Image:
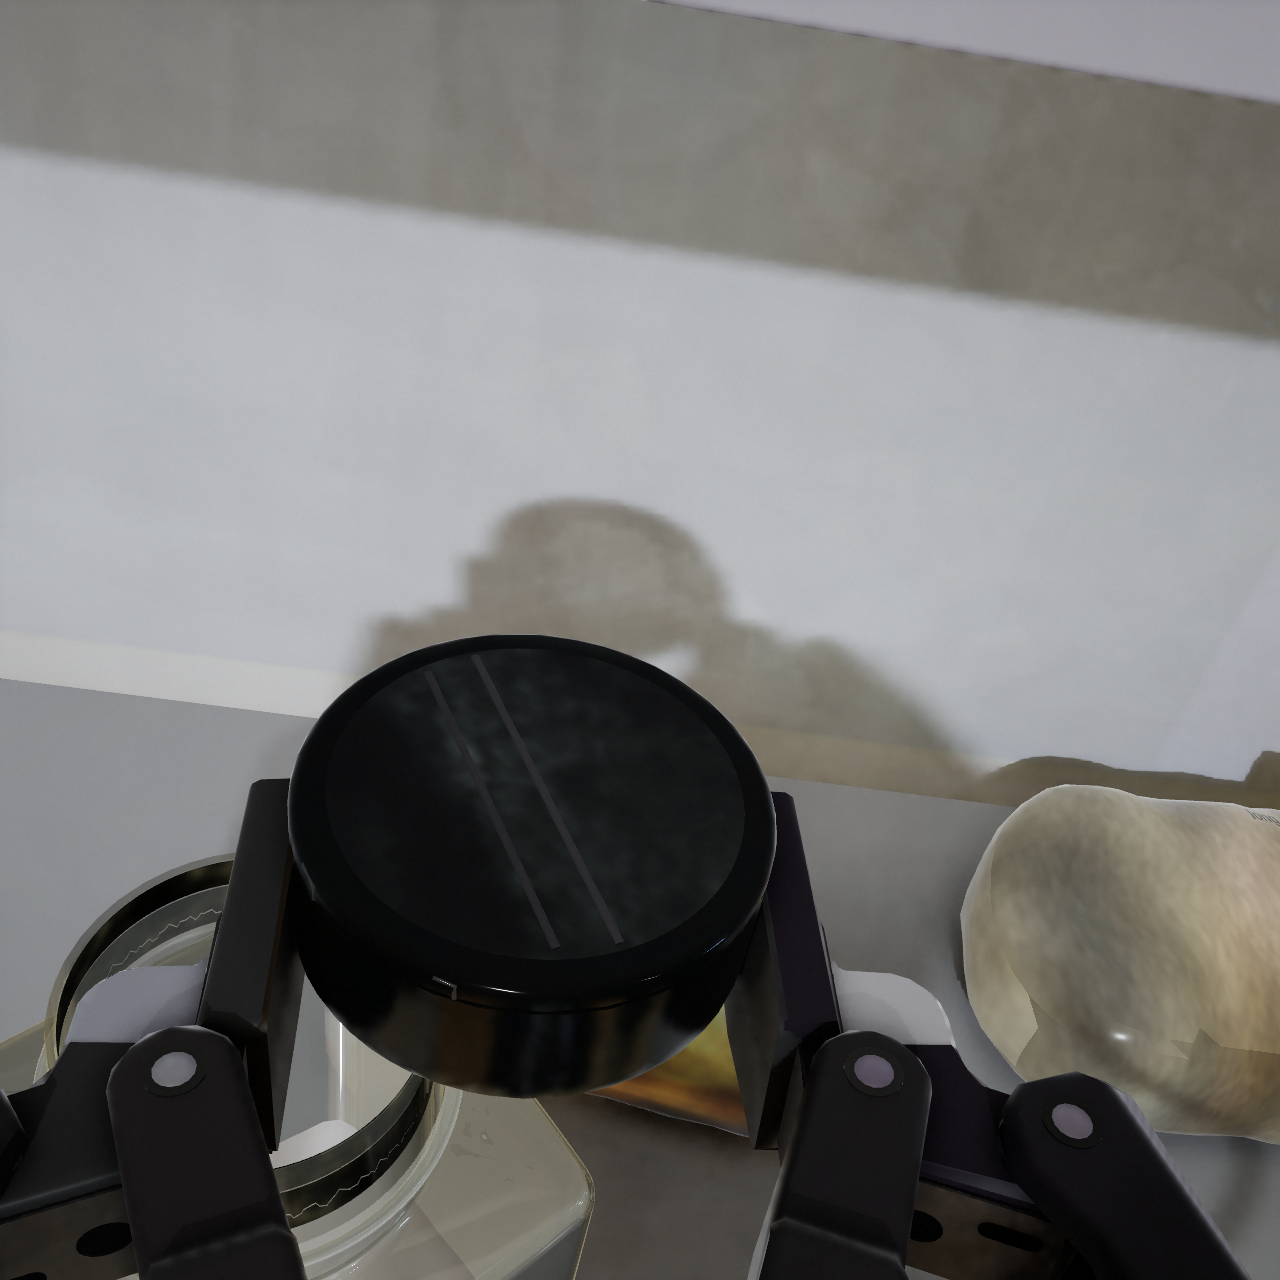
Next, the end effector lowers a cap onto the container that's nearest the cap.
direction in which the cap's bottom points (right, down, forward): [-0.15, 0.75, 0.64]
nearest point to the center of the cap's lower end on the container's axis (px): (243, 899)
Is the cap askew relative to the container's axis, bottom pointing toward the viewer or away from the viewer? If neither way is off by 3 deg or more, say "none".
none
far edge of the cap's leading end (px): (514, 736)
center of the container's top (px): (250, 1000)
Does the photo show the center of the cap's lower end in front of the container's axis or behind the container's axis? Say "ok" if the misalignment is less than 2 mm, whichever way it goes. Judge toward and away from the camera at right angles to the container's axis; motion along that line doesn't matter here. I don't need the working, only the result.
ok
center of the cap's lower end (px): (523, 897)
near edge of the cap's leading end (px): (534, 1102)
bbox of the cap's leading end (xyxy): [290, 737, 744, 1102]
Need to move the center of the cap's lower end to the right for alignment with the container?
no
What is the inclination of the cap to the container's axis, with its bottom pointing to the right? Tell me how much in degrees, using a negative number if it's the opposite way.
0
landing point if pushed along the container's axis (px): (509, 995)
